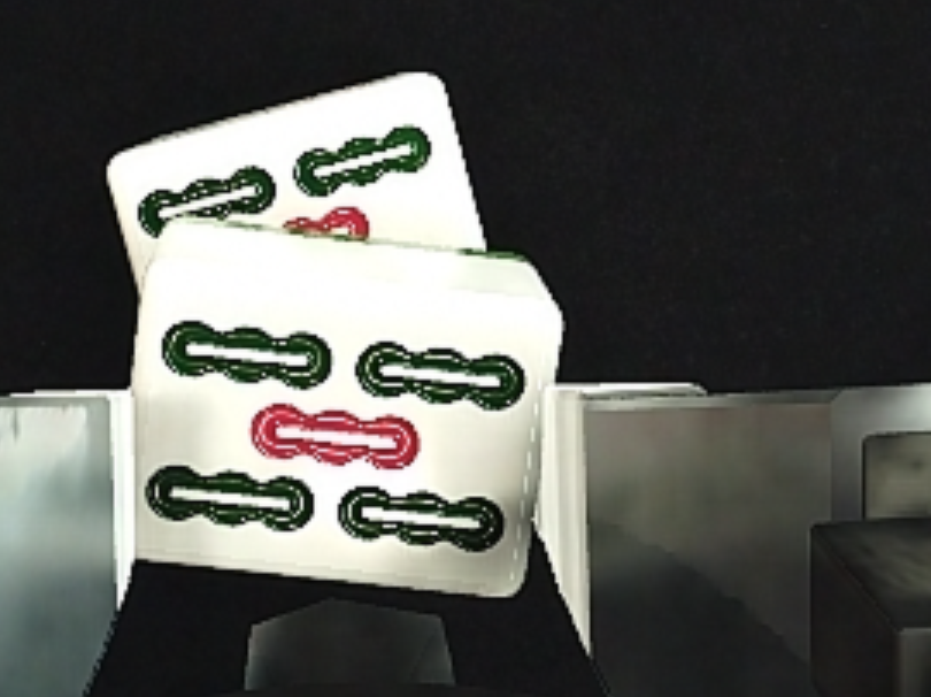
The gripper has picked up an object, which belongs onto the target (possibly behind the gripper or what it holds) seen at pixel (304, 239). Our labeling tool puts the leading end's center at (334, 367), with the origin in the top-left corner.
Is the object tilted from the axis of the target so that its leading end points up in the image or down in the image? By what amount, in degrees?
up, 7°

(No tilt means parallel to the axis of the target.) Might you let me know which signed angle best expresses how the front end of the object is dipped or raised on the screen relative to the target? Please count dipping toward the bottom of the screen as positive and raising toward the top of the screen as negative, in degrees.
-7°

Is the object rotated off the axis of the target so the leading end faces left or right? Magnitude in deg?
left, 1°

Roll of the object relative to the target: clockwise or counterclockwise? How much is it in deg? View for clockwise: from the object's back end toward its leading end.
clockwise, 20°

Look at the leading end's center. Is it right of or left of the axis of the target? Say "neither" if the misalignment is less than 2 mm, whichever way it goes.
right

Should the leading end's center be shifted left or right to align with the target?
left

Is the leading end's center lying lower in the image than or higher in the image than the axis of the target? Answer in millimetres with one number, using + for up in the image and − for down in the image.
-14.1

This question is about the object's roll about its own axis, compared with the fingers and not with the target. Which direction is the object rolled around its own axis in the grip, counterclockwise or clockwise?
clockwise

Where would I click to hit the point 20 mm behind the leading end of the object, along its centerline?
(337, 430)

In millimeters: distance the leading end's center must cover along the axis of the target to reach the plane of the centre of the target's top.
Unclear from nearly end-on: about 3 to 22 mm. A side view would help.

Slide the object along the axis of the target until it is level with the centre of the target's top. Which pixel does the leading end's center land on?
(333, 351)
